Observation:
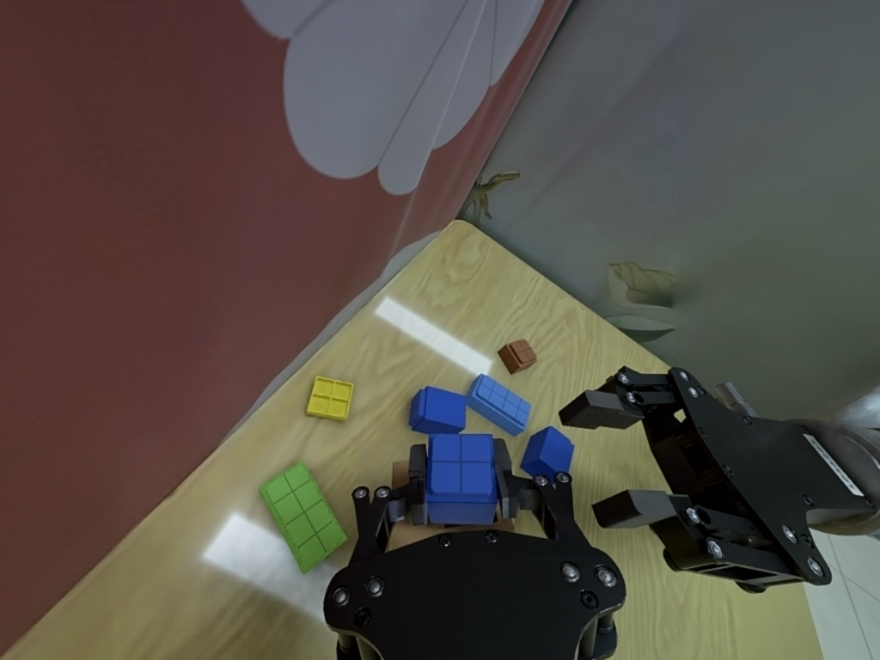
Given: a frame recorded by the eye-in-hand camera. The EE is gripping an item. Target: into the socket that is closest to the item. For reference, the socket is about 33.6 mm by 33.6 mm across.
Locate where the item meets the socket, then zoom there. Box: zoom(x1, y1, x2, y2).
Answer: zoom(400, 420, 570, 590)
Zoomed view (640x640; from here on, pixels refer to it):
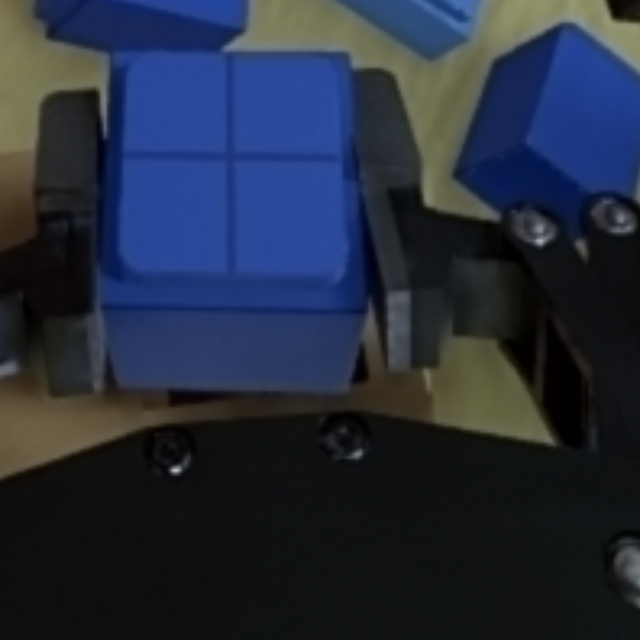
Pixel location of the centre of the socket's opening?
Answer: [242, 278]
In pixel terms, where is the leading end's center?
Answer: [231, 267]
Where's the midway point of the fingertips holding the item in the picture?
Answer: [221, 148]
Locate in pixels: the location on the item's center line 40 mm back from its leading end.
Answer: [230, 166]
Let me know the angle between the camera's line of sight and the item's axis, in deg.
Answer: 16.1°
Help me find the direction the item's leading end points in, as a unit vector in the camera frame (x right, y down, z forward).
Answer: [0.05, 0.66, 0.75]
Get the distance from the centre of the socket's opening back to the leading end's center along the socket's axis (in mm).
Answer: 14.2 mm
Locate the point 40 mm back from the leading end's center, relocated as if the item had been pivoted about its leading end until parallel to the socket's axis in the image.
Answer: [183, 130]
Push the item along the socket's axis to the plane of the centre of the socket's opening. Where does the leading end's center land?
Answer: [244, 307]
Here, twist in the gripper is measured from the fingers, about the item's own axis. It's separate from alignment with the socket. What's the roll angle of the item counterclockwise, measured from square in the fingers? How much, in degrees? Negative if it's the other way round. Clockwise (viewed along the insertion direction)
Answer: -5.2
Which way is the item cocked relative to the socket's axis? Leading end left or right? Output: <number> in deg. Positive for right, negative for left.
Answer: -5.7
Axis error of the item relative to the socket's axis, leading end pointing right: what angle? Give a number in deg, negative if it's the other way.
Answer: -5.7
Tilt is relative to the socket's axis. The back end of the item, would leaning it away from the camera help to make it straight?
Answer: Yes
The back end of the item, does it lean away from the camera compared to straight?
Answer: No
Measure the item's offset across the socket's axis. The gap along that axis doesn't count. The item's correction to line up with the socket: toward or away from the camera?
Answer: Away
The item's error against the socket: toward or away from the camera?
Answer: Toward
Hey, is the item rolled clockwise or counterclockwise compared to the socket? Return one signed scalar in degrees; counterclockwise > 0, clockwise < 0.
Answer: -5.7
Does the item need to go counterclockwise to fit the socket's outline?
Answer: Yes
